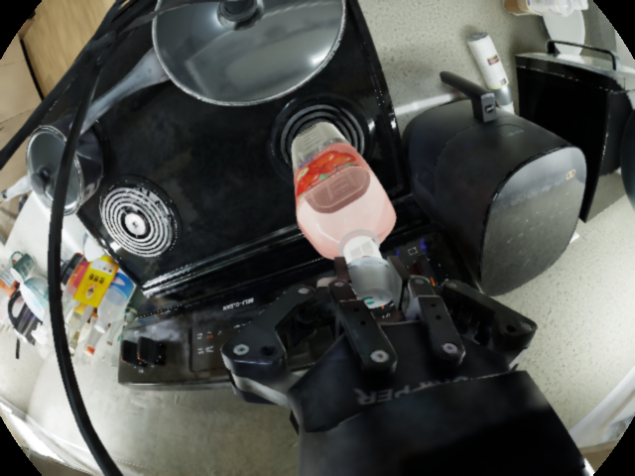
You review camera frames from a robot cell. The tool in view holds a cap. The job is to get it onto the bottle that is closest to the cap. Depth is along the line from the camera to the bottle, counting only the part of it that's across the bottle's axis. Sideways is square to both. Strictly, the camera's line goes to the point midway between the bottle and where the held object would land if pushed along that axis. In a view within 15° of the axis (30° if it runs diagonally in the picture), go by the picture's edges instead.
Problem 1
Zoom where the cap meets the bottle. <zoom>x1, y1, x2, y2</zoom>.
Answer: <zoom>320, 200, 430, 310</zoom>
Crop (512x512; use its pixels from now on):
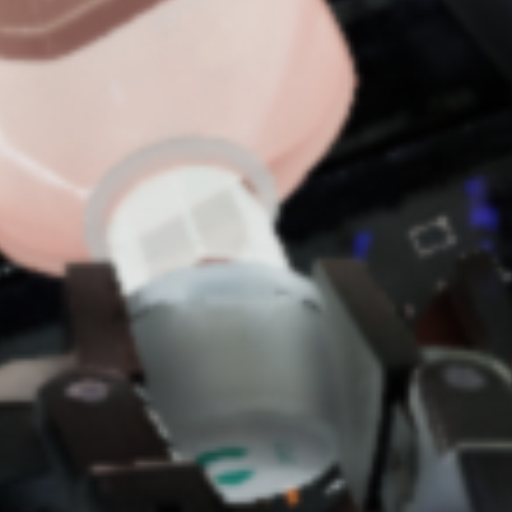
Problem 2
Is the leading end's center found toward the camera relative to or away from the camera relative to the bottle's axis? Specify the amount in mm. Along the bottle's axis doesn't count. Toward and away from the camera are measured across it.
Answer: Toward, 6 mm
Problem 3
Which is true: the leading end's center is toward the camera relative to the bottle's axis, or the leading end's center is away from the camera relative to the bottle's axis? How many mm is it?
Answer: Toward, 6 mm
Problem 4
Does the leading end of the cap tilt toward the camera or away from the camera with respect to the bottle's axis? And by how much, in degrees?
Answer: Toward, 11°
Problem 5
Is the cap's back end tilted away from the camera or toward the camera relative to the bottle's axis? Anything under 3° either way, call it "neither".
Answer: Away
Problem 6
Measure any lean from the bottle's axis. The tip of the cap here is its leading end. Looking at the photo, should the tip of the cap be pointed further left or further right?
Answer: It should be pointed further left.
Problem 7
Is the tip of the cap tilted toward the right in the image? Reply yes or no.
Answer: yes
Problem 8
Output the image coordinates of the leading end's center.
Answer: (217, 319)
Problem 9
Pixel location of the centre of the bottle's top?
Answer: (215, 313)
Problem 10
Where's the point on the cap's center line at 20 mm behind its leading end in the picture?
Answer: (233, 444)
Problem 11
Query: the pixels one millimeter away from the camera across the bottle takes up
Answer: 4.4
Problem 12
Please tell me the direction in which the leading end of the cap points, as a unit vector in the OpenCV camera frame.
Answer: [0.00, -0.78, 0.62]
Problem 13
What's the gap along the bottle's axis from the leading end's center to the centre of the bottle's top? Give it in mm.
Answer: 6 mm
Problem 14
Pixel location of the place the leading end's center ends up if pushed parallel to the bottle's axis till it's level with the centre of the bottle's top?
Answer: (206, 289)
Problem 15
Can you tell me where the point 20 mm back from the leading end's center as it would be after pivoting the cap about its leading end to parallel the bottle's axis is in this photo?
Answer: (254, 423)
